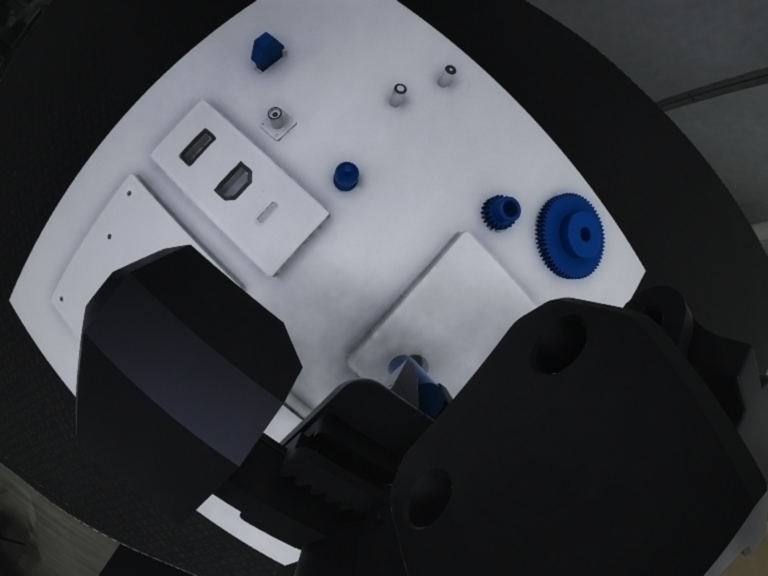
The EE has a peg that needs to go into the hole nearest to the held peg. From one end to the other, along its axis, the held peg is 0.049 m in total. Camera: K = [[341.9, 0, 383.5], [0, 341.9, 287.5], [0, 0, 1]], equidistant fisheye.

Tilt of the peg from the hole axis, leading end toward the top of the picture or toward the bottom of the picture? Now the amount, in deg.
up, 1°
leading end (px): (402, 369)
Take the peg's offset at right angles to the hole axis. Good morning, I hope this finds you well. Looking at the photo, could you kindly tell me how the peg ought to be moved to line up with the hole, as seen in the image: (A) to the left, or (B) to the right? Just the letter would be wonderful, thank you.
B
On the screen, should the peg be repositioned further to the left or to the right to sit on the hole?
It should be repositioned further to the right.
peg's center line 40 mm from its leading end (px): (420, 394)
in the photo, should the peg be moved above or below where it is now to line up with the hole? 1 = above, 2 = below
2
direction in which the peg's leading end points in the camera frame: [-0.15, -0.05, 0.99]
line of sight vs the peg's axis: 20°
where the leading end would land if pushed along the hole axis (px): (398, 363)
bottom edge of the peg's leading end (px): (402, 382)
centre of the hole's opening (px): (414, 368)
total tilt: 1°
